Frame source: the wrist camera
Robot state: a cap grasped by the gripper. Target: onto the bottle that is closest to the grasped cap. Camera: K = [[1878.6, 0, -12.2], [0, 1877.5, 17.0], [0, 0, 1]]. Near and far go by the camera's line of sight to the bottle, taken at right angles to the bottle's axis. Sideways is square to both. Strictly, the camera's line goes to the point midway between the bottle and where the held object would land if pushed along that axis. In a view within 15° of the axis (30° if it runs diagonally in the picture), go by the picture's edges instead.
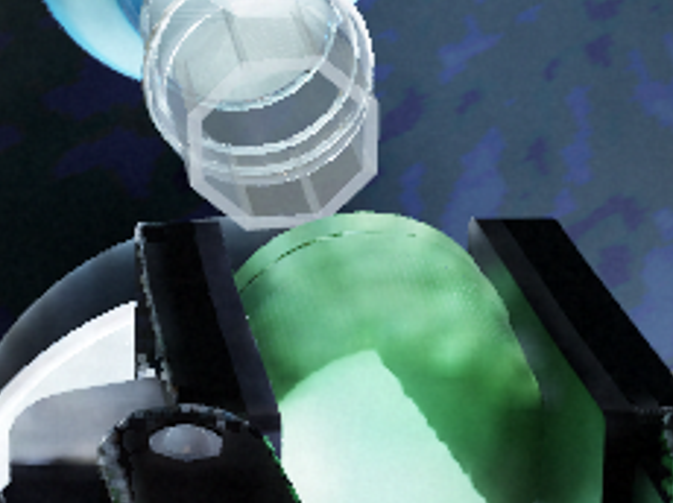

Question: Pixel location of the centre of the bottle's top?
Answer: (283, 144)
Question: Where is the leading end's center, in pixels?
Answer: (352, 334)
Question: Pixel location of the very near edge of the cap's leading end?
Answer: (310, 219)
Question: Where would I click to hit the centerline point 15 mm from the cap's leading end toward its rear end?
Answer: (387, 438)
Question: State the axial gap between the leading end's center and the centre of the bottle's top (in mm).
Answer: 30.6 mm
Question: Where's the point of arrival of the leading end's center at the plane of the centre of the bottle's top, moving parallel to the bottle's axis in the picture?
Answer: (294, 173)
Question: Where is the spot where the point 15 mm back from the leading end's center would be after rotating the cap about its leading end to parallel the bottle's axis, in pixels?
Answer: (388, 435)
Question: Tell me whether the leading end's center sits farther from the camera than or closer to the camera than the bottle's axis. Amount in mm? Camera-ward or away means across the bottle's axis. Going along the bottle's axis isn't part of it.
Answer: Farther, 3.6 mm
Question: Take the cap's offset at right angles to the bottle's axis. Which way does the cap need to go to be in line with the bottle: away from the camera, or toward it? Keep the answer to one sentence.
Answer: It needs to go toward the camera.
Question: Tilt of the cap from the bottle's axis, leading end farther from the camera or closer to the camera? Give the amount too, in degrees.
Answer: Closer, 1°
